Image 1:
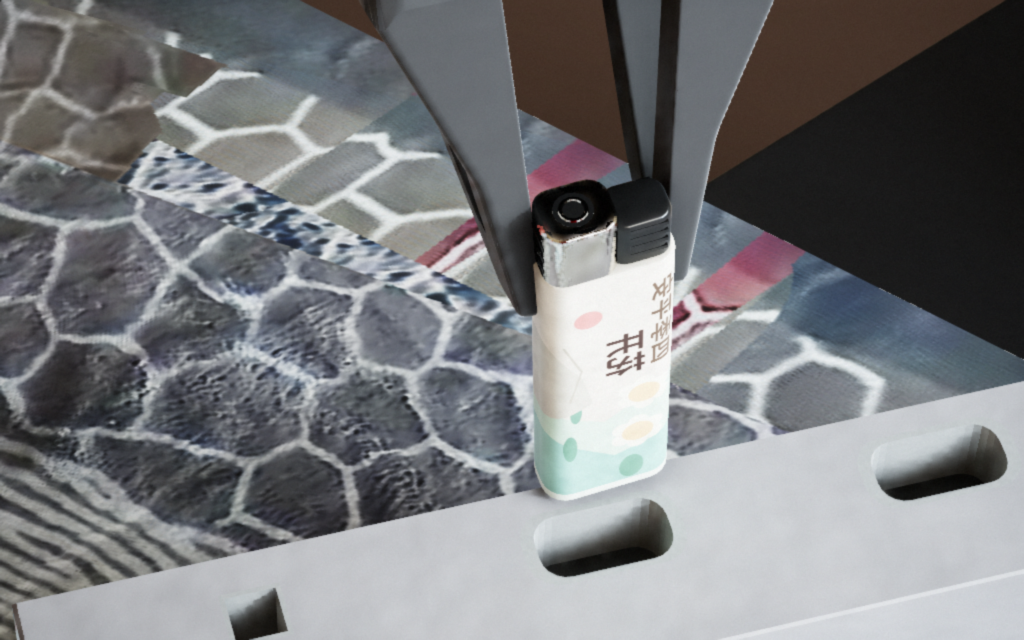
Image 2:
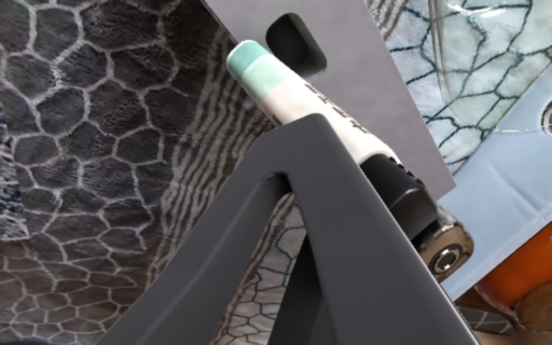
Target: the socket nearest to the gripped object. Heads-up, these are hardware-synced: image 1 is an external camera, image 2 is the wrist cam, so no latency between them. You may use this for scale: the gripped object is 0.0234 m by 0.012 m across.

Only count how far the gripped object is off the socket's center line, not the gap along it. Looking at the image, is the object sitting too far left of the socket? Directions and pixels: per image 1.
Yes
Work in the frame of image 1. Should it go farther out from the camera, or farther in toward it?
Farther in toward the camera, 14.5 mm.
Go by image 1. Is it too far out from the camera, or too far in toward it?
Too far out from the camera, 14.5 mm.
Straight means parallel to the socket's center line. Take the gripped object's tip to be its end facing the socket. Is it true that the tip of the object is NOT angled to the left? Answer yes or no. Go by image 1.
yes
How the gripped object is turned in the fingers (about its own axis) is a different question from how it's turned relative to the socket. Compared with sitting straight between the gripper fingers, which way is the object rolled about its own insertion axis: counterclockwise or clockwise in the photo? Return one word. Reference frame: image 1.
counterclockwise
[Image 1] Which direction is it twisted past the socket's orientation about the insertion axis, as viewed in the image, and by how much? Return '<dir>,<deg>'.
counterclockwise,3
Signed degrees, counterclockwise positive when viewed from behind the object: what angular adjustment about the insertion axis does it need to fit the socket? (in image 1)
-3
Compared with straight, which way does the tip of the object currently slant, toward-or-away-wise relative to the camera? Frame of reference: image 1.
Away from the camera
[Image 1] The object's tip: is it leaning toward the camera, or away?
away
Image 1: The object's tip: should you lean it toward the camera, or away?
toward
